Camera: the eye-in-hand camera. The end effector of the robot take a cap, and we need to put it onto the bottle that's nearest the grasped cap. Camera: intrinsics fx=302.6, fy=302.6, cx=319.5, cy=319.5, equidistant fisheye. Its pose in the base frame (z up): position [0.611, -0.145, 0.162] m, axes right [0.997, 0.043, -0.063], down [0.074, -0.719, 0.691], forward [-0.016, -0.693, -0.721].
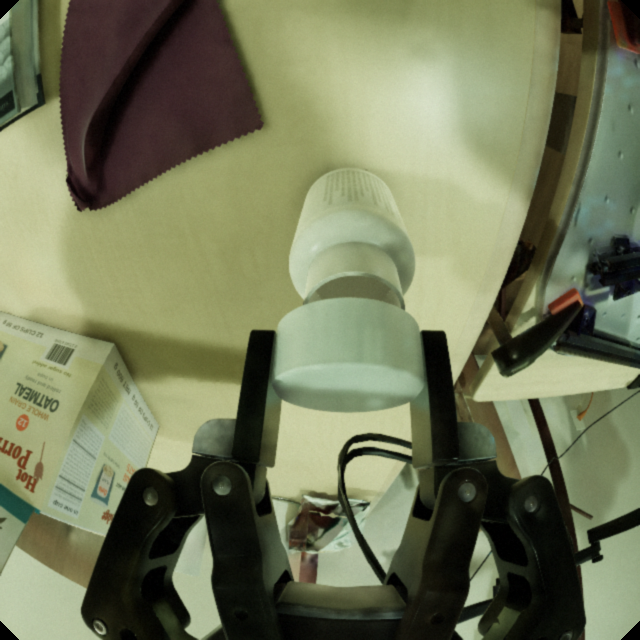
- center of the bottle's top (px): [353, 314]
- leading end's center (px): [348, 338]
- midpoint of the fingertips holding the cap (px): [348, 340]
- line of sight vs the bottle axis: 43°
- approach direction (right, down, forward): [0.06, -0.69, 0.72]
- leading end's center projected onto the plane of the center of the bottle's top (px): [348, 317]
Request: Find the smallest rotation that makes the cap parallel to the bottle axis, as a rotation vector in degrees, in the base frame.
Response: [-15, -2, 0]
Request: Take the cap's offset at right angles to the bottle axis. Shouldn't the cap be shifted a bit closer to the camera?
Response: Yes
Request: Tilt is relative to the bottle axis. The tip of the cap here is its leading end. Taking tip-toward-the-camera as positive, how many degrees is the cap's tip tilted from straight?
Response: 15 degrees
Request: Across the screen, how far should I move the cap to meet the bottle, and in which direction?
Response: 2.0 mm to the right
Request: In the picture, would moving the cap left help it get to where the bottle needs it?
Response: No
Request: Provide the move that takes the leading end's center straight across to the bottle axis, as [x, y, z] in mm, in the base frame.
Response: [1.8, 1.6, 0.0]
